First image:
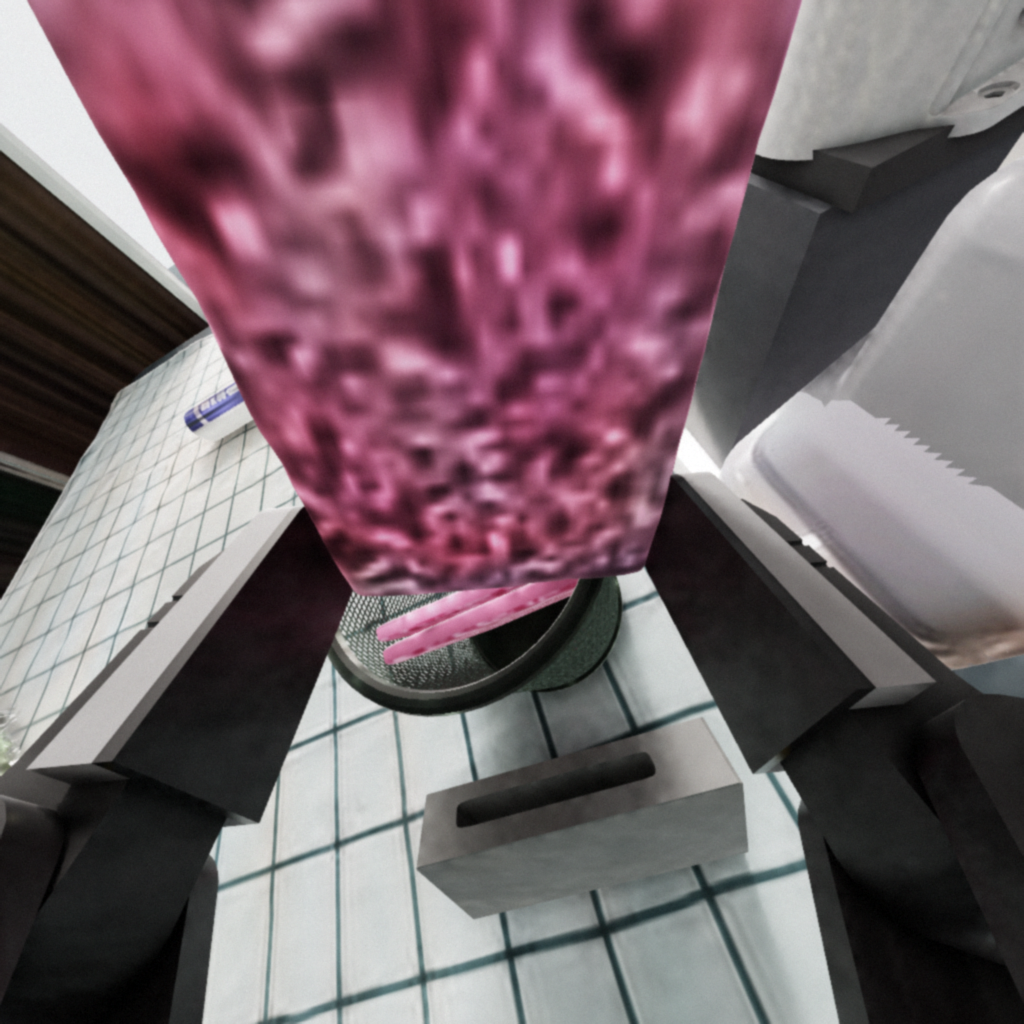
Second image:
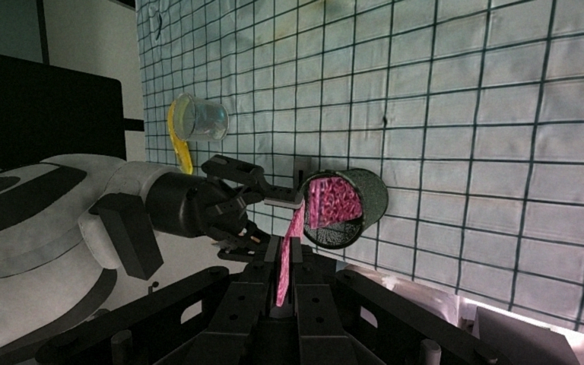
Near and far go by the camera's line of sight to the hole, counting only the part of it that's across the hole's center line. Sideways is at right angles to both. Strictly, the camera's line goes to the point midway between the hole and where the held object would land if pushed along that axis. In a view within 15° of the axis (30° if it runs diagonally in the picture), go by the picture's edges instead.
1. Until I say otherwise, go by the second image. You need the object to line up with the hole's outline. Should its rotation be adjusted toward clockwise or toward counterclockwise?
It should be adjusted toward counterclockwise.

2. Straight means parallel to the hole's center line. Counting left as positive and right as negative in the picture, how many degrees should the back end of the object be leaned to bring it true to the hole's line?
-12°

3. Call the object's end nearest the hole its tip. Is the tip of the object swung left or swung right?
It's swung right.

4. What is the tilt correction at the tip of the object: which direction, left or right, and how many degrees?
Left, 12°

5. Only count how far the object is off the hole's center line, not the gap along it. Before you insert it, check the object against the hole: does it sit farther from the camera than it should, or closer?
Farther

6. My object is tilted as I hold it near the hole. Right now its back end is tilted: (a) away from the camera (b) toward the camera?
a

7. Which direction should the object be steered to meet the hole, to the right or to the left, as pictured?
It should be steered to the left.

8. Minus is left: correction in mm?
-3.1 mm

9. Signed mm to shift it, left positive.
3.1 mm
